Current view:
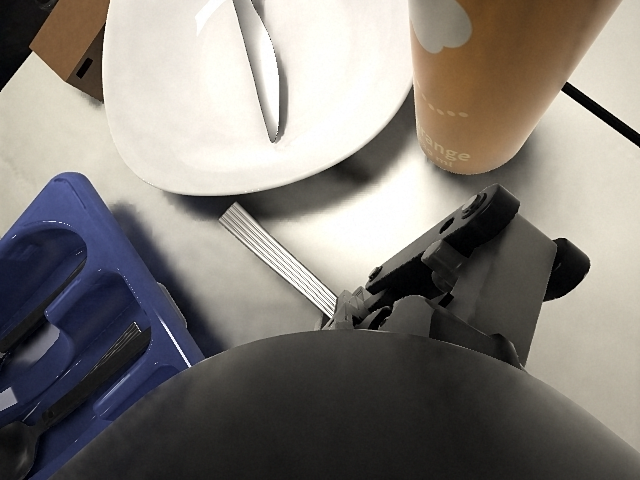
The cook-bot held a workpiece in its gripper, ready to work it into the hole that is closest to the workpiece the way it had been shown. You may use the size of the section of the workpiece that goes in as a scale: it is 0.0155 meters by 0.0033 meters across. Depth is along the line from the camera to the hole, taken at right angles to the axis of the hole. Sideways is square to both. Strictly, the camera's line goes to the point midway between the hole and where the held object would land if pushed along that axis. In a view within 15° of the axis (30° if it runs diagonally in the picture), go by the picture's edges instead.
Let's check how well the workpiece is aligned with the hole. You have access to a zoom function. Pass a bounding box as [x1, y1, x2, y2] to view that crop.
[0, 0, 380, 380]
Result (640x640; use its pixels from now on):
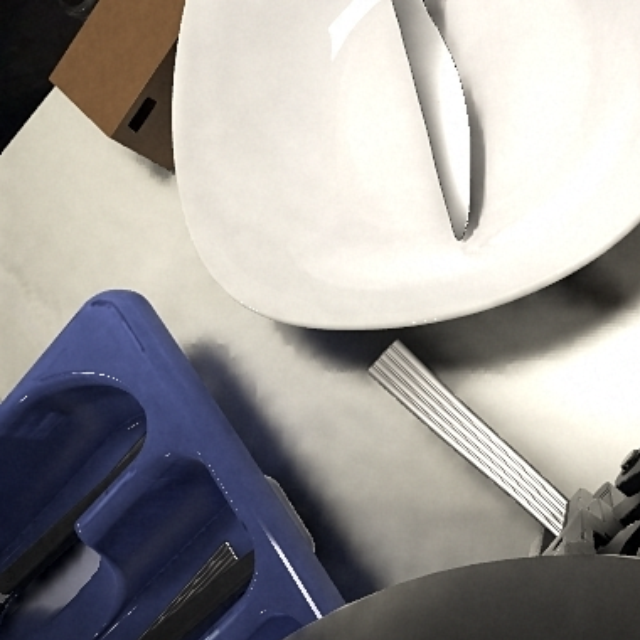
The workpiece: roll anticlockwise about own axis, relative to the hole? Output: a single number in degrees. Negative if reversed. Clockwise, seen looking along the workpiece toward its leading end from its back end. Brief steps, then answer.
Across its leading end, its midline runs from (366, 371) to (397, 338)
Matched to the hole, that would run from (368, 373) to (395, 337)
So it's rolled about 12° clockwise
=> -12
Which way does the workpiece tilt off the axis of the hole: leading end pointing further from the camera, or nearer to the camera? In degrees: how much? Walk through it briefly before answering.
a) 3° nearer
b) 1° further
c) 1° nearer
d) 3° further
If it were straight, the workpiece would be seen about 58° from end-on
It's seen about 55° from end-on
Its back end leans 58 - 55 = 3° nearer to the camera, so its leading end points further from the camera
=> d
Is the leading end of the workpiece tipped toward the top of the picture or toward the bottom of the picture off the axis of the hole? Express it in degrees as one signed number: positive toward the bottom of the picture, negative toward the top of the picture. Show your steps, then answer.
Leading end at (382, 355)
50 mm back along its center line: (481, 446)
If it were straight, that would be at (483, 449)
The difference has a component of 1.0 px toward the top of the picture
At about 3.21 px/mm, that's 1.0 / 3.21 = 0.3 mm
Its back end leans asin(0.3 / 50) = 0° that way
=> 0
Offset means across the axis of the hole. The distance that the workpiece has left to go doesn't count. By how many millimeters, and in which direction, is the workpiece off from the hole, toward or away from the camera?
6.8 mm toward the camera
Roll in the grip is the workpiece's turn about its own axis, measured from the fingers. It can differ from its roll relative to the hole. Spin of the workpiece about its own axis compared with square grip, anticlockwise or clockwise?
clockwise
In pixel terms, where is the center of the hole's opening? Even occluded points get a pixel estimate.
(141, 114)
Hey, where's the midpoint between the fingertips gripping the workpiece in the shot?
(585, 537)
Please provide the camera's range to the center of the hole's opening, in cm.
34.0 cm
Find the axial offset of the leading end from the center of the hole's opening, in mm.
177.6 mm
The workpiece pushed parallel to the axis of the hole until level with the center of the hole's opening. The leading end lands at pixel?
(120, 110)
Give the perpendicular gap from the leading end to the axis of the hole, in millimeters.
8.4 mm
